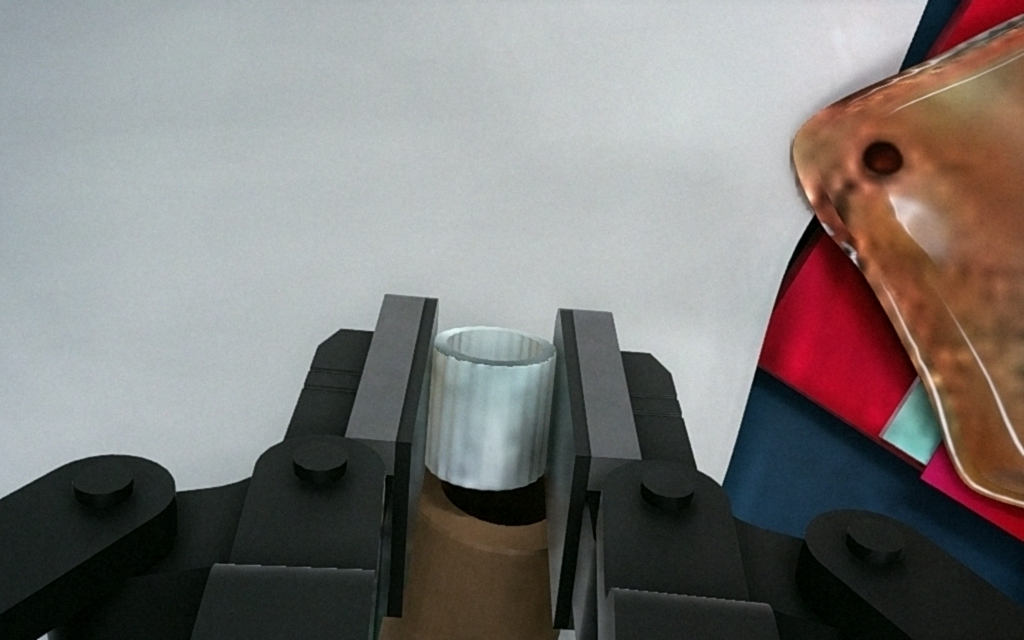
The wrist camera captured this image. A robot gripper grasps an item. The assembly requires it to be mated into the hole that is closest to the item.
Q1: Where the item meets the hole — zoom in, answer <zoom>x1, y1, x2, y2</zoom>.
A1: <zoom>300, 230, 710, 640</zoom>
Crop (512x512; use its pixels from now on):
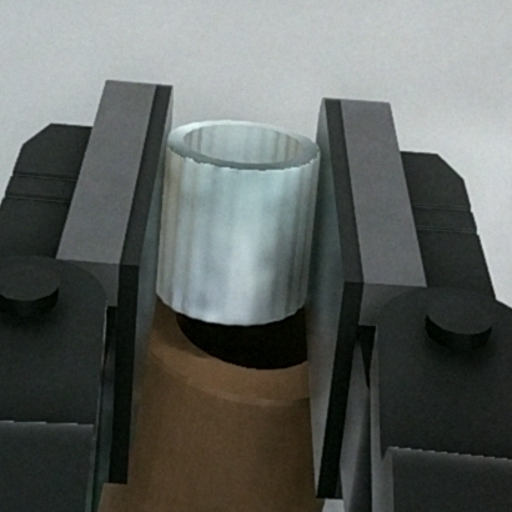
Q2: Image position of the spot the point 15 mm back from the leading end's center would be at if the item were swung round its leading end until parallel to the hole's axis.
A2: (259, 170)
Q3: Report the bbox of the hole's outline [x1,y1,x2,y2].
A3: [175, 280, 322, 370]
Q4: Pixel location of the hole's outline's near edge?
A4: (239, 366)
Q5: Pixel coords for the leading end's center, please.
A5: (229, 295)
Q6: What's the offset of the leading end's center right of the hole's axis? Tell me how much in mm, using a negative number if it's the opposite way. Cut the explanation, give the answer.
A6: -2.7
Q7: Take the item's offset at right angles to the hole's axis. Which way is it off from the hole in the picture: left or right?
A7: Left
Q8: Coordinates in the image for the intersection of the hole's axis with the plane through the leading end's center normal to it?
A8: (263, 264)
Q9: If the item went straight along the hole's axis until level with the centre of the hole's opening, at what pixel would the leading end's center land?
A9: (215, 355)
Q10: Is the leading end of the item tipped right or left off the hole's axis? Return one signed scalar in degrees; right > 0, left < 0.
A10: 8
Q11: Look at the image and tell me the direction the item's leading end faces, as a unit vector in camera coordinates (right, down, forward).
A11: [-0.09, 0.95, 0.29]
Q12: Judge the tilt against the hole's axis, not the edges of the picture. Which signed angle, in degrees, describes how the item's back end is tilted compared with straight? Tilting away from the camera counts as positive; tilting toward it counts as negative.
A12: +9°
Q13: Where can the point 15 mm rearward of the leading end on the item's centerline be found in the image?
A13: (242, 157)
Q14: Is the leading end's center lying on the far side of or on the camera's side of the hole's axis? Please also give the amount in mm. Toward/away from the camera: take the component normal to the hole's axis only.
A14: Camera's side, 7.3 mm
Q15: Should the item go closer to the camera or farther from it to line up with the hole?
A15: Farther
